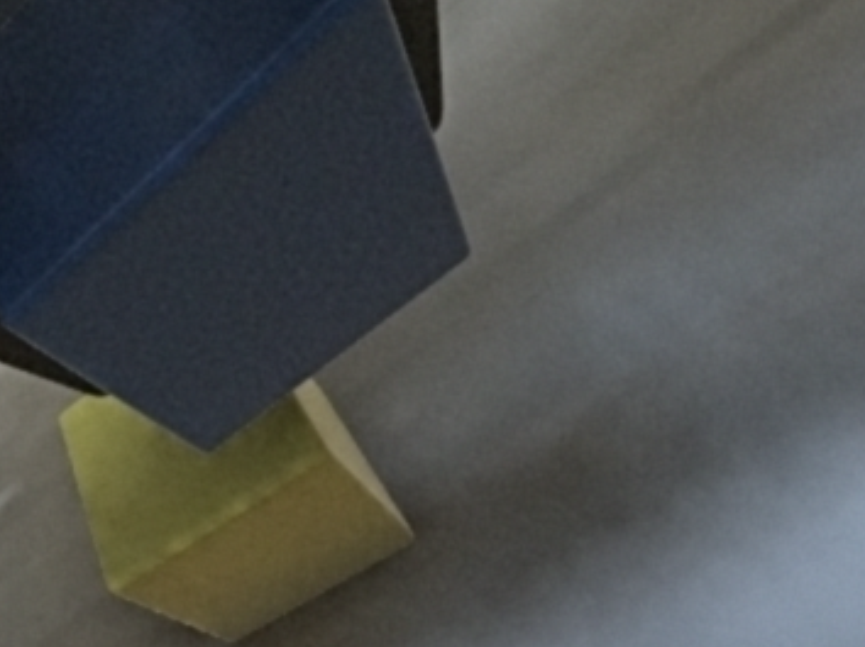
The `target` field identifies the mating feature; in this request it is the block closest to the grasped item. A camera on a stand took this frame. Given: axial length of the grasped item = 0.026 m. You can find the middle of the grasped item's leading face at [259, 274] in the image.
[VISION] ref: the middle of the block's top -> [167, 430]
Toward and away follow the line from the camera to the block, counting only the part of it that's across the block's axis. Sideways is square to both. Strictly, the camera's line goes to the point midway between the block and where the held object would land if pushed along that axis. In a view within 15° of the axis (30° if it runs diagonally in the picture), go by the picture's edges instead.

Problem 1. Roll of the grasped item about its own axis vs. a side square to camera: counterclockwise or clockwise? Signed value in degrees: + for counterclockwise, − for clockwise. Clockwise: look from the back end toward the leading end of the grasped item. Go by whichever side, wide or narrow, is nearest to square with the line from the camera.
-1

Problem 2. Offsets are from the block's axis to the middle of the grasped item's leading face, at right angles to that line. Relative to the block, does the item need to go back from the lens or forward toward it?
Back from the lens, 5.8 mm.

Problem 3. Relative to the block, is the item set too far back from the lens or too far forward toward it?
Too far forward toward the lens, 5.8 mm.

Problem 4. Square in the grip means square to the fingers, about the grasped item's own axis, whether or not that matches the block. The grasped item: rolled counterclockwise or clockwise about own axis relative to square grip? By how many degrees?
counterclockwise, 1°

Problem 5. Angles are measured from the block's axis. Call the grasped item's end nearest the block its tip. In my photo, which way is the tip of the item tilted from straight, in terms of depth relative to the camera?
Away from the camera

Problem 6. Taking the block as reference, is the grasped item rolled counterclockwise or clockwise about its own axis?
counterclockwise

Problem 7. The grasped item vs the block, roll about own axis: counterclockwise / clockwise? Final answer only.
counterclockwise

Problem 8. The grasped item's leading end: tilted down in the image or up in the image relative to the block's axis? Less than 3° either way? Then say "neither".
neither

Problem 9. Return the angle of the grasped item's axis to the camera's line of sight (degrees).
40°

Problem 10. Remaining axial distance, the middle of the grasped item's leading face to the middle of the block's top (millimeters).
11.6 mm

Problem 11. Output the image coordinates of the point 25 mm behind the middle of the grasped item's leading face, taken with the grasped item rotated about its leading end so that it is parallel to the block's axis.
[80, 56]

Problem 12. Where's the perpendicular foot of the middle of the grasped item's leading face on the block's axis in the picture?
[103, 382]

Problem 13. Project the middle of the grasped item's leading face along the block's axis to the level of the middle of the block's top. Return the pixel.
[312, 339]
